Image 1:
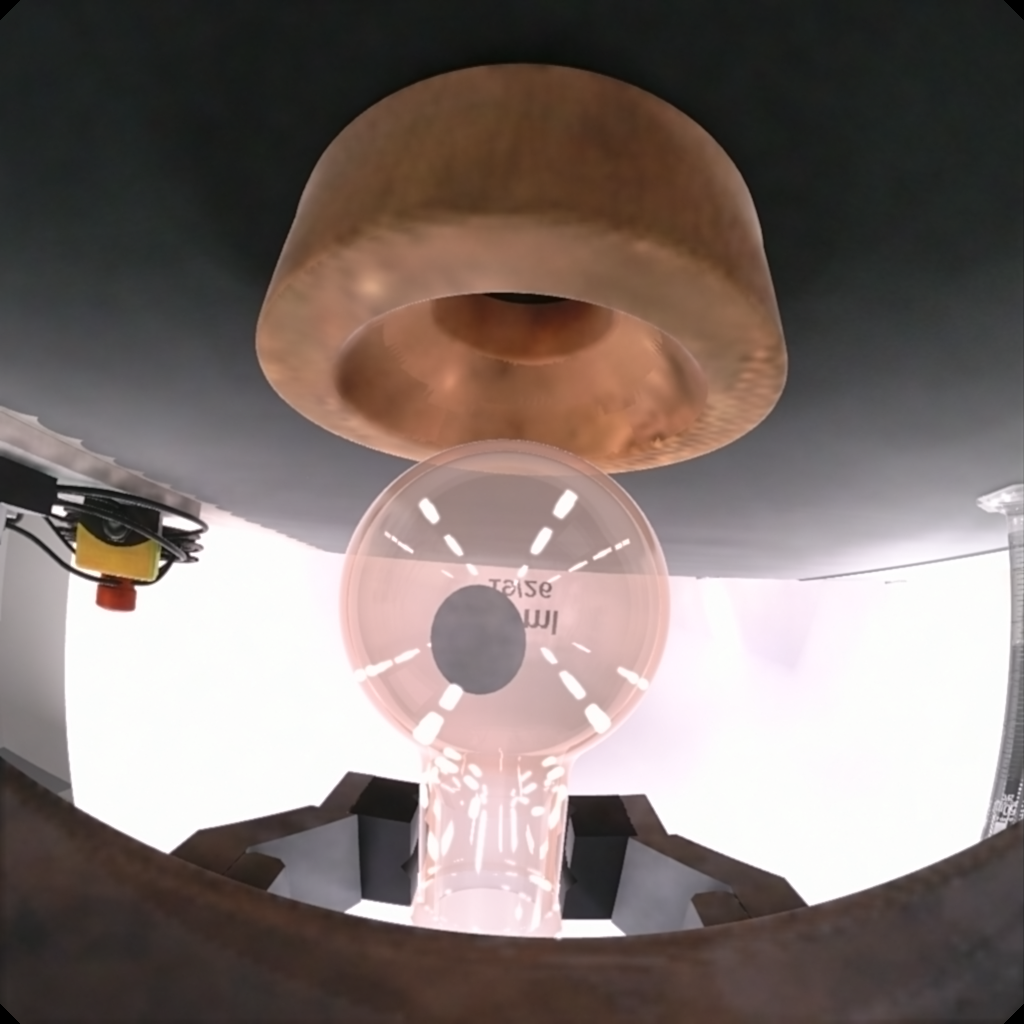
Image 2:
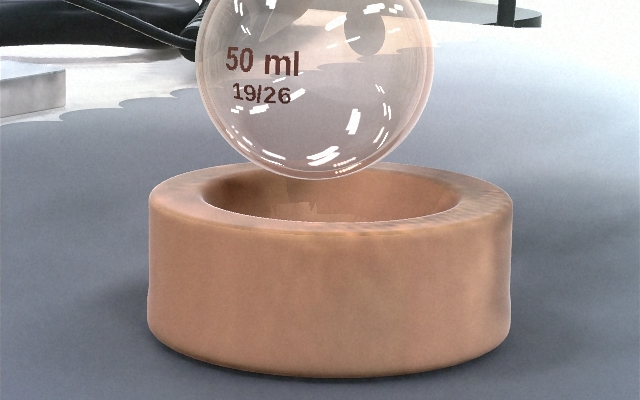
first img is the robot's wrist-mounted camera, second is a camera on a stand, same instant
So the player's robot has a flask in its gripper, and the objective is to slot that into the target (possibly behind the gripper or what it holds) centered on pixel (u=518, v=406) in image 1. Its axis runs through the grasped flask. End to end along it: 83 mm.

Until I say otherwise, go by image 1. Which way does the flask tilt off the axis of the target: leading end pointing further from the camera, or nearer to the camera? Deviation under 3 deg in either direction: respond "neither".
neither
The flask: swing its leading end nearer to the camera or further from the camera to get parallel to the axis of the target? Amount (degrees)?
2 deg further
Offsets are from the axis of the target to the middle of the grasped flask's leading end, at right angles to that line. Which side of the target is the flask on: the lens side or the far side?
the far side
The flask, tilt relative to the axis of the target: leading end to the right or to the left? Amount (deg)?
0 deg
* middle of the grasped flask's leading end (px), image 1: [513, 447]
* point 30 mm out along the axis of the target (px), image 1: [505, 607]
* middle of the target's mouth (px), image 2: [330, 192]
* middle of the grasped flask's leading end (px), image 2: [314, 176]
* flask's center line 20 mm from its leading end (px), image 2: [314, 84]
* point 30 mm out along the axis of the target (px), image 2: [333, 55]
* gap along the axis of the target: 4.5 mm
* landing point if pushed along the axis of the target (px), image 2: [314, 197]
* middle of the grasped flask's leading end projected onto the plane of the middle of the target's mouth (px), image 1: [515, 421]
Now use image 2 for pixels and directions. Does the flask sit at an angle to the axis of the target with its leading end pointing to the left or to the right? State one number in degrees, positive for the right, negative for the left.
+1
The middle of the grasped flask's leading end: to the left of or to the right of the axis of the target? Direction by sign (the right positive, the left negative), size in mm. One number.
-3.6
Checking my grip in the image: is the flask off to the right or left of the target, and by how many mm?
Left, 3.6 mm
